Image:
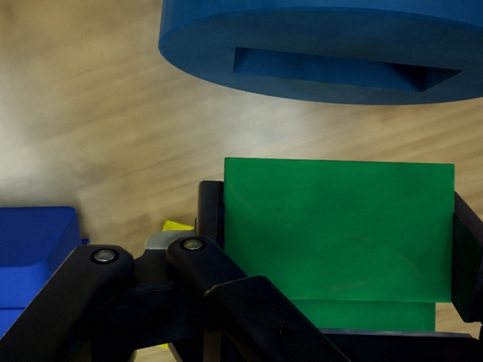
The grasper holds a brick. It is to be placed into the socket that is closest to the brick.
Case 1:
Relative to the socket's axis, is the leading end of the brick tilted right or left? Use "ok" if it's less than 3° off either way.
Left
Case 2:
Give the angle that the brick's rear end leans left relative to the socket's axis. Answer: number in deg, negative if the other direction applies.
-4
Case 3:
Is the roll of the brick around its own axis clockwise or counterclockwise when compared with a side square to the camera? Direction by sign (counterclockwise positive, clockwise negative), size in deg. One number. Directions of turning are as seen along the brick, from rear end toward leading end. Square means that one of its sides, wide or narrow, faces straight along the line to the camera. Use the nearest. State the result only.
-11
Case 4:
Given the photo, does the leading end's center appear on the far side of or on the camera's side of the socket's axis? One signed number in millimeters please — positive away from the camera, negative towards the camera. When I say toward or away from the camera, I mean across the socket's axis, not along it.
-8.7
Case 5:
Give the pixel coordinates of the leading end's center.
x=330, y=164
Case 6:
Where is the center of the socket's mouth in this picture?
x=338, y=71
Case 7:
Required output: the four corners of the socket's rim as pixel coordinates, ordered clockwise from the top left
x=235, y=46, x=463, y=70, x=421, y=92, x=233, y=72
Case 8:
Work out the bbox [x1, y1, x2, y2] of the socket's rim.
[233, 46, 463, 92]
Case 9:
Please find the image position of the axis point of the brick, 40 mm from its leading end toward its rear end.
x=327, y=298
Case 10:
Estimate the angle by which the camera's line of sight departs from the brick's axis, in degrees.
86°
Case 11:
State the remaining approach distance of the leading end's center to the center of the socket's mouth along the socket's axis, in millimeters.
29.9 mm
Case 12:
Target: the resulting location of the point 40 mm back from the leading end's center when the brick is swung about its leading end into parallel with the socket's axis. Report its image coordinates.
x=317, y=298
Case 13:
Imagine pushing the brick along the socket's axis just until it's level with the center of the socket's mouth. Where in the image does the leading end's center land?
x=339, y=64
